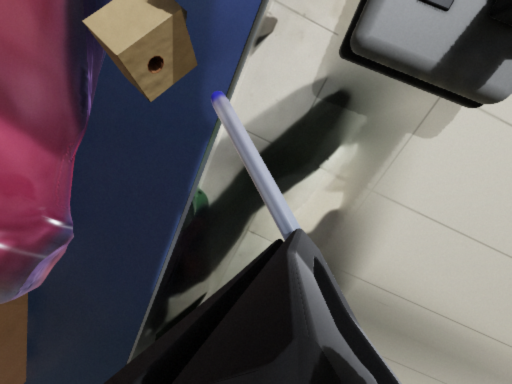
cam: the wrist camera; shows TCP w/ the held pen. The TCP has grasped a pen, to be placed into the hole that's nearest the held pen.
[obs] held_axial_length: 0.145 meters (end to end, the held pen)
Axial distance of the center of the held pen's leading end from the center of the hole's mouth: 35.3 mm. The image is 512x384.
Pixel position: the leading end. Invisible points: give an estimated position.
[216, 94]
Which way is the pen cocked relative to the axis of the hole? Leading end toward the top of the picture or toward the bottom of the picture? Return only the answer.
up
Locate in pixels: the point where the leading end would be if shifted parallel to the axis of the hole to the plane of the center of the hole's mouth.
[172, 52]
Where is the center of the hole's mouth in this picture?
[155, 64]
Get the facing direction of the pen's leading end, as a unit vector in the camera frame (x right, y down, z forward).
[-0.46, -0.85, 0.25]
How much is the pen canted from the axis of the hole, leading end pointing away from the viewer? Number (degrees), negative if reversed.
10.9
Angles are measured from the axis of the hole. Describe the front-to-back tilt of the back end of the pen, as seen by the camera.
Leaning toward the camera
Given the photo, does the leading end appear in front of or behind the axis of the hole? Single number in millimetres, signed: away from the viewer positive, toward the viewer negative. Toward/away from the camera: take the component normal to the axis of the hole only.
3.6
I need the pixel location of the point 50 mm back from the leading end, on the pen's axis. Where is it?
[259, 173]
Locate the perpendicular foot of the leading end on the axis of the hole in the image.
[200, 108]
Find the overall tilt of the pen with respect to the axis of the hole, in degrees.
18.5°
